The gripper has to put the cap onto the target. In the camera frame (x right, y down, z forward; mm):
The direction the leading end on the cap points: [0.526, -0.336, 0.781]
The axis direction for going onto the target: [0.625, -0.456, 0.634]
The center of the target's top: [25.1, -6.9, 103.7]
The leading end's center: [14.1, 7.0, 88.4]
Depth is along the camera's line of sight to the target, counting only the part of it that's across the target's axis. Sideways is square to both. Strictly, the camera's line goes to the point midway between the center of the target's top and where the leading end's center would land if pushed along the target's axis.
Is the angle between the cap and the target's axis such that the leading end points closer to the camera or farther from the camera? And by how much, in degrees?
12.3° farther
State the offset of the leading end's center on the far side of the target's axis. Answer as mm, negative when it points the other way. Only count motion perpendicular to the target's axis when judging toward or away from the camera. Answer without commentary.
-0.1
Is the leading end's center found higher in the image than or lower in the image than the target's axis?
Lower
